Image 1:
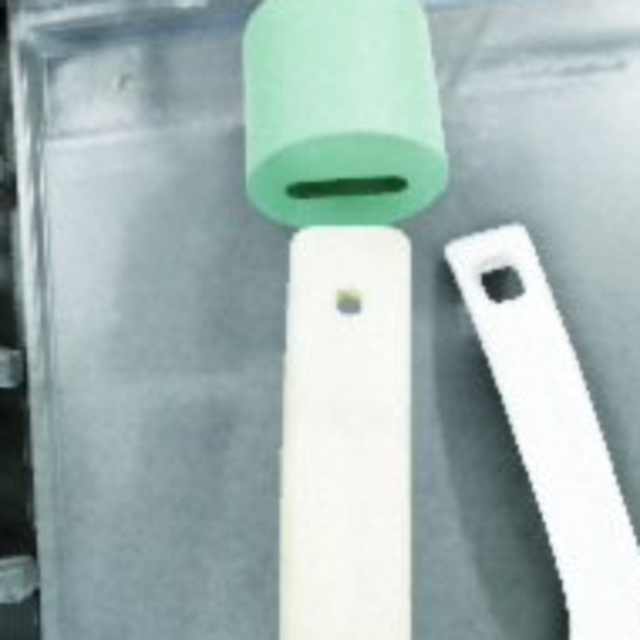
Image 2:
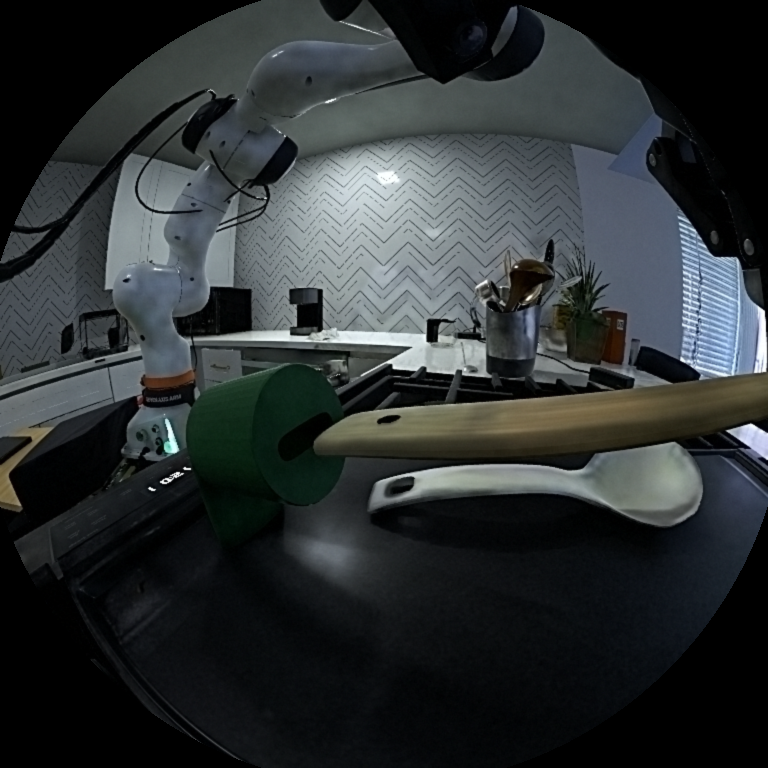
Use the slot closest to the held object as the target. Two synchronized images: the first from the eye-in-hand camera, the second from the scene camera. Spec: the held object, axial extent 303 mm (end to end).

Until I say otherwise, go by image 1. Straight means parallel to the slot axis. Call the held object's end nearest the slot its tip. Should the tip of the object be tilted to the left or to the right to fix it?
The tip should be tilted to the left.
